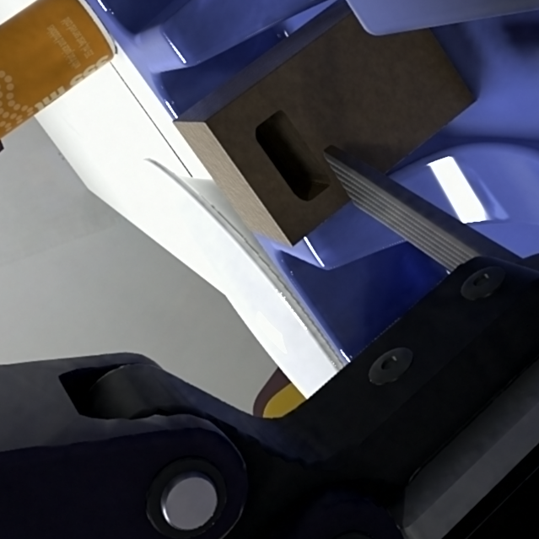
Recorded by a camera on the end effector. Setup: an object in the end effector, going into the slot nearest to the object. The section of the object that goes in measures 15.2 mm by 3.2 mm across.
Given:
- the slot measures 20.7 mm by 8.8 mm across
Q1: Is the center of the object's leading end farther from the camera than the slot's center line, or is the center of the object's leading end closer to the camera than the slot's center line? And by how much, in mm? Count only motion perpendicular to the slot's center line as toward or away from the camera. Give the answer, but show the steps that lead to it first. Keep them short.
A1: Leading end at (342, 175), slot at (292, 157)
Gap along the axis ≈ 9.9 mm
Pushed straight in, it lands at (326, 172)
Its miss has a component of 36.3 px farther from the camera
Scale that way ≈ 4.26 px/mm
Offset = 36.3 / 4.26 = 8.5 mm
Final answer: Farther, 8.5 mm
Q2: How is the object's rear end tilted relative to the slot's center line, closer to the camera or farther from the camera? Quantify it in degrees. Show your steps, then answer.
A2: Leading end at (342, 175)
50 mm back along its center line: (436, 235)
If it were straight, that would be at (450, 192)
The difference has a component of 5.5 px closer to the camera
At about 5.5 px/mm, that's 5.5 / 5.5 = 1.0 mm
Its rear end leans asin(1.0 / 50) = 1° that way, so its leading end points farther from the camera
Final answer: Closer, 1°
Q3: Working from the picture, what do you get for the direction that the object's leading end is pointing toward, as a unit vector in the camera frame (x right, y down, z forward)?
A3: [-0.24, -0.18, 0.96]
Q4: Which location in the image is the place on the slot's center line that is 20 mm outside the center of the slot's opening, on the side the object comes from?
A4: (322, 161)
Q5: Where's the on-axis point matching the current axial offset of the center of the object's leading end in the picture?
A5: (306, 159)
